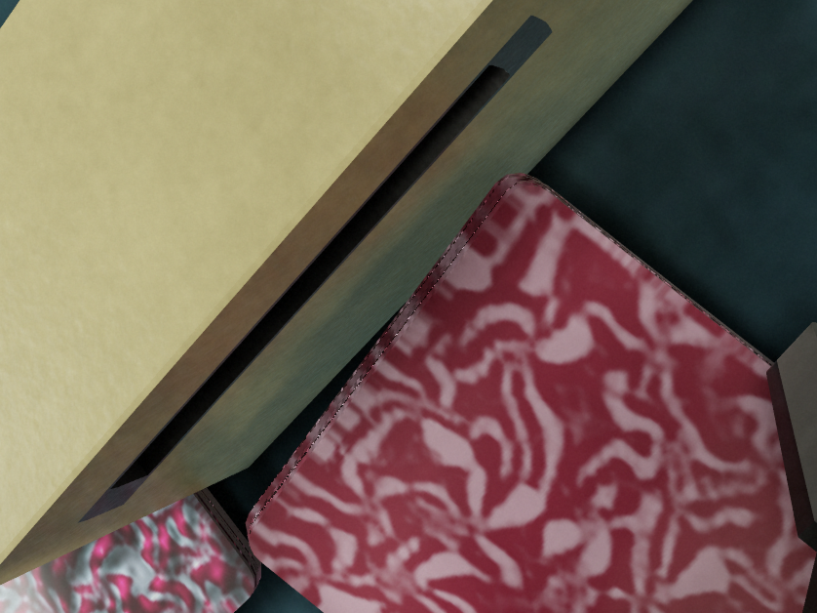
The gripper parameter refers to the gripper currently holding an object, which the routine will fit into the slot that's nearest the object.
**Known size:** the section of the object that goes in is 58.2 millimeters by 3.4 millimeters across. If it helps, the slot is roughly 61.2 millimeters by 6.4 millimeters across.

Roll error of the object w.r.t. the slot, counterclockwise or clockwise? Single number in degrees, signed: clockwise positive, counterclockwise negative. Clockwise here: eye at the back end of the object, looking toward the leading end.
-1
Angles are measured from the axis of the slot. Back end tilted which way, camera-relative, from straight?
Away from the camera.
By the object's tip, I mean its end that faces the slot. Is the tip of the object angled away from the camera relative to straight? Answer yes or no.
no
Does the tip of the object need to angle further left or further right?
Further right
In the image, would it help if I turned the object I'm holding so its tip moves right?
Yes
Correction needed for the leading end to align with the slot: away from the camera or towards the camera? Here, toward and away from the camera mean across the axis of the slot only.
towards
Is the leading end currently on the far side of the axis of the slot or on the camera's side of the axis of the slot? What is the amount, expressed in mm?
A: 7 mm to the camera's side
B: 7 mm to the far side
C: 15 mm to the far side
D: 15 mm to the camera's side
C
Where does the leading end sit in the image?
[361, 359]
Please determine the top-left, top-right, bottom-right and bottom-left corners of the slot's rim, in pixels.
[489, 64], [513, 72], [148, 475], [107, 492]
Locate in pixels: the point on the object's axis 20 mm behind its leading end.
[499, 469]
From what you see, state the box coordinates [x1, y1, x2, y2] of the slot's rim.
[107, 64, 513, 492]
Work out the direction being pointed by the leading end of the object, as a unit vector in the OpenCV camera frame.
[-0.79, -0.62, 0.03]
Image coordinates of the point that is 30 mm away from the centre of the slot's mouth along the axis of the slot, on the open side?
[496, 529]
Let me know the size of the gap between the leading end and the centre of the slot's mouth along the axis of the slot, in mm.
6
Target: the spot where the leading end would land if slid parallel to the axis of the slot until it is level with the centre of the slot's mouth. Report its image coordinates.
[327, 318]
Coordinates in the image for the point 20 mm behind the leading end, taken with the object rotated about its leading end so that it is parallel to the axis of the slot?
[477, 495]
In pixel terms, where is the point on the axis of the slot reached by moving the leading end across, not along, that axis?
[337, 340]
